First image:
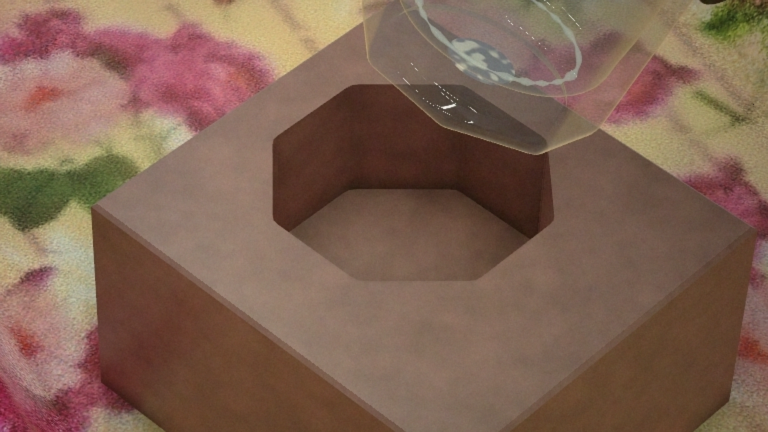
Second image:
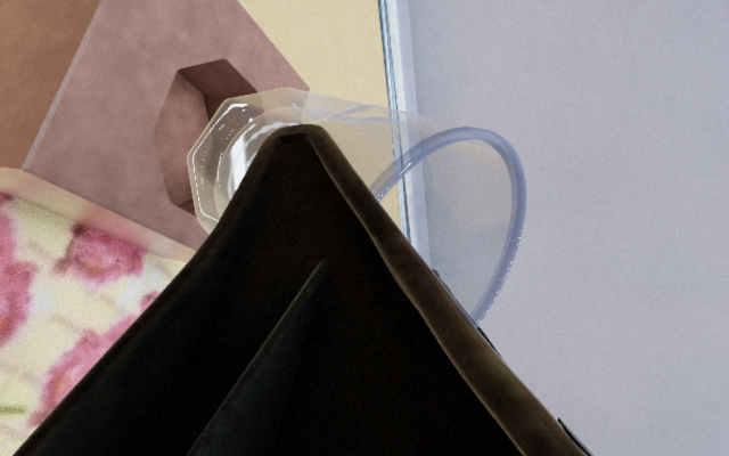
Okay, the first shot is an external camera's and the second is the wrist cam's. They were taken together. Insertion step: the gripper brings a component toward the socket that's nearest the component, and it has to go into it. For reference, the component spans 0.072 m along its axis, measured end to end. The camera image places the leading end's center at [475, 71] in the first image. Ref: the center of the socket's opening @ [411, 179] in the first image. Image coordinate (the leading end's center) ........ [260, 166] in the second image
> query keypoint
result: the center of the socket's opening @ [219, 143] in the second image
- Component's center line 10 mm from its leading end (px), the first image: [498, 29]
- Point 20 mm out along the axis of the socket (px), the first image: [415, 101]
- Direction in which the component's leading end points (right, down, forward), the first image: [-0.39, 0.75, 0.53]
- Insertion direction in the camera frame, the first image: [-0.03, 0.70, 0.71]
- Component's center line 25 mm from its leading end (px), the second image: [308, 195]
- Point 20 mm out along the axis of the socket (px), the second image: [266, 146]
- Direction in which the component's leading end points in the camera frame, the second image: [-0.66, -0.40, 0.64]
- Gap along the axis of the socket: 25.0 mm
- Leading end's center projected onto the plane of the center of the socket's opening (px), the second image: [198, 161]
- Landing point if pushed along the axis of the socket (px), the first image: [469, 169]
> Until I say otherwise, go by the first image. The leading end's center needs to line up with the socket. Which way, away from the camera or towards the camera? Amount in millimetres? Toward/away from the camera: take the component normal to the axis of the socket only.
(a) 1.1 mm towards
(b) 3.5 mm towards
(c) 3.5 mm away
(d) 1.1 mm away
b
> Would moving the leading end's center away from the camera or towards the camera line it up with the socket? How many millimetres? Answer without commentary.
3.5 mm towards
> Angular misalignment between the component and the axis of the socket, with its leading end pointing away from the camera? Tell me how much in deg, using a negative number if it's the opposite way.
-11
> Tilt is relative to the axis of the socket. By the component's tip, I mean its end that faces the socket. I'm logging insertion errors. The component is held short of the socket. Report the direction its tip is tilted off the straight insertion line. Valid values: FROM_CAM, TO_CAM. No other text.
TO_CAM
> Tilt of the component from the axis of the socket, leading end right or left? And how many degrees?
21 degrees left
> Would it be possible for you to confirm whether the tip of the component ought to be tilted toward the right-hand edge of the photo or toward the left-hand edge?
It ought to be tilted toward the right-hand edge.
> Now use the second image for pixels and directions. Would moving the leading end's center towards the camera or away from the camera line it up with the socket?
Away
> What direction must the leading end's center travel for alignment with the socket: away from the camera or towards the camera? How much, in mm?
9.3 mm away
